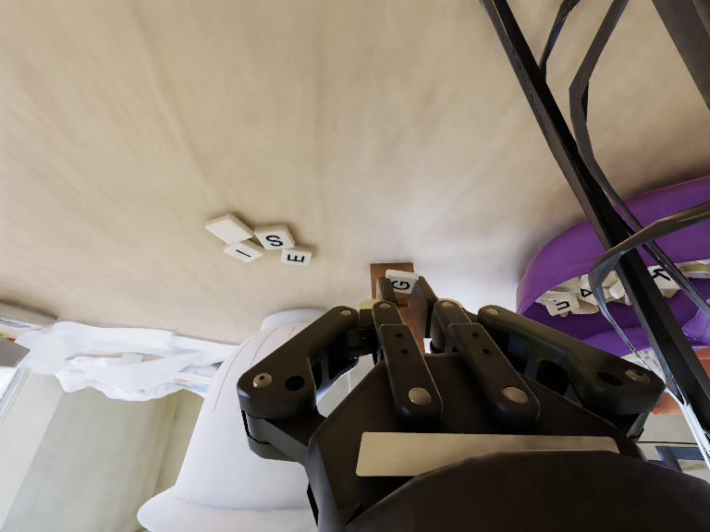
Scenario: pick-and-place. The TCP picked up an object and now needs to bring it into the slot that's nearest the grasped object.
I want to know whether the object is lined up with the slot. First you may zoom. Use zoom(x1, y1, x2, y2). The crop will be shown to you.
zoom(360, 230, 460, 330)
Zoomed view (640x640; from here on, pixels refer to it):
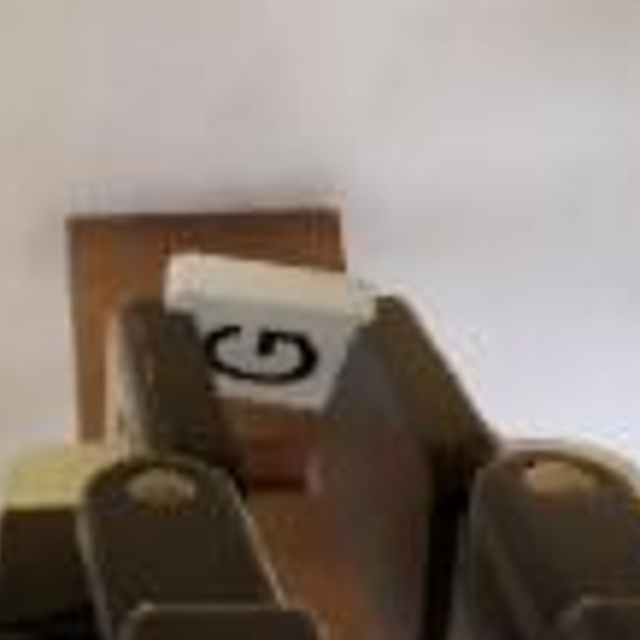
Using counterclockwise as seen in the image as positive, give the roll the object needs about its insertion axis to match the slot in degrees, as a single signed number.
11
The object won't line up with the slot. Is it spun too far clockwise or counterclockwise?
It's spun 11° too far clockwise.
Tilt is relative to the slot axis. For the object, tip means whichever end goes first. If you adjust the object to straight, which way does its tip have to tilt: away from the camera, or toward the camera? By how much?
Away from the camera, 5 degrees
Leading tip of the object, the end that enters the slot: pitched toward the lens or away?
Toward the lens
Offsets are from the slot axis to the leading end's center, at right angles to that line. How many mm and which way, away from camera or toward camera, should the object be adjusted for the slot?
3.3 mm toward the camera.
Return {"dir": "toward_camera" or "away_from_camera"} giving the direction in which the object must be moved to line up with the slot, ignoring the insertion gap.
{"dir": "toward_camera"}
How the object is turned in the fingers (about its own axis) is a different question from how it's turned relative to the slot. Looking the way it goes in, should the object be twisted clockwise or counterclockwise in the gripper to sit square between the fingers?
It should be twisted counterclockwise in the gripper.
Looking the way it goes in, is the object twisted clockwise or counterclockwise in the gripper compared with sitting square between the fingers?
It's twisted clockwise in the gripper.
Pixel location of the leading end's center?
(249, 383)
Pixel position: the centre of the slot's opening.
(228, 467)
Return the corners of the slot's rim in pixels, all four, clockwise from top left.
(131, 442), (321, 437), (327, 492), (135, 497)
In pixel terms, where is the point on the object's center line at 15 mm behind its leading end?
(267, 305)
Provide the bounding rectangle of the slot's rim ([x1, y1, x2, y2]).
[131, 437, 327, 497]
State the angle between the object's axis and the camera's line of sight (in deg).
30°
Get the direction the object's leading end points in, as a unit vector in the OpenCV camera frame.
[0.02, 0.56, 0.83]
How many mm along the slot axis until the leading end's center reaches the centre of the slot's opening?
14.8 mm
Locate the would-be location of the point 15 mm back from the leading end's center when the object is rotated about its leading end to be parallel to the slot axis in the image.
(267, 317)
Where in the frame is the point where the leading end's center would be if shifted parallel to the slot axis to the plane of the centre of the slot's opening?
(234, 439)
